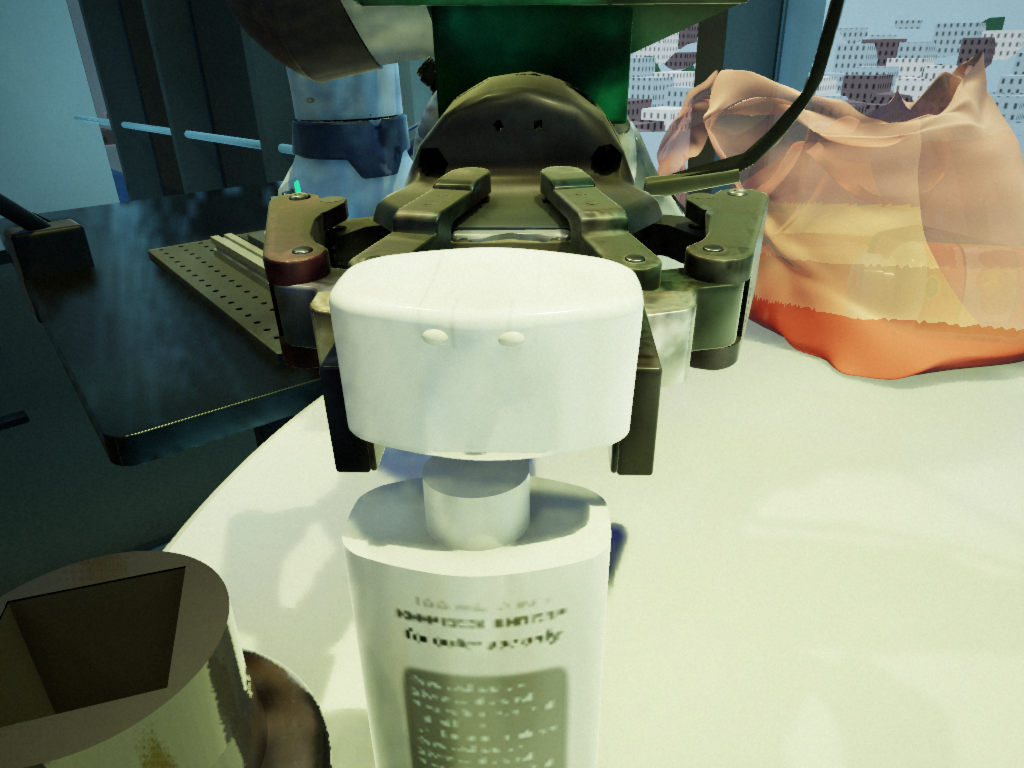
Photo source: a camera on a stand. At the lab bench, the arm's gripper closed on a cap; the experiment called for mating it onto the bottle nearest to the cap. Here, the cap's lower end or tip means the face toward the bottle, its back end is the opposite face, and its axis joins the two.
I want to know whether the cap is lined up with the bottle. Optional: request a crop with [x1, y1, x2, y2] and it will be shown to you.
[210, 140, 650, 580]
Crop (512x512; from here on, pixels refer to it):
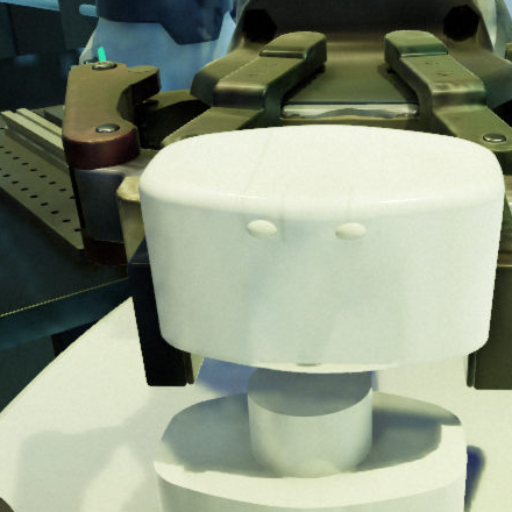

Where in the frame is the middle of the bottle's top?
(309, 381)

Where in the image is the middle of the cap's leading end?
(325, 313)

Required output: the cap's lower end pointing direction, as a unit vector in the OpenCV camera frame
[0.01, 0.88, 0.48]

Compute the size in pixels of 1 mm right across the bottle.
6.9

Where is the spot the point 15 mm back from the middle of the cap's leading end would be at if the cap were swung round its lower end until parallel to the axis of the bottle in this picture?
(322, 215)

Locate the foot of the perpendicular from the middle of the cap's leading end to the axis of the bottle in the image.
(306, 325)

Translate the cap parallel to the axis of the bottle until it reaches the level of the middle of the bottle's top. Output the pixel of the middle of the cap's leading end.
(327, 367)

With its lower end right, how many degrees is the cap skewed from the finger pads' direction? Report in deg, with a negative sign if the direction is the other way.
-1

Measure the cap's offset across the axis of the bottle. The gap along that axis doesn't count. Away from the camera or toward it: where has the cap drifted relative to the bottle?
Away from it

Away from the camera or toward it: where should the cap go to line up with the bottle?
Toward it

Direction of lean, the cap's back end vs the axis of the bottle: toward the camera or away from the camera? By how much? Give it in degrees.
Toward, 3°
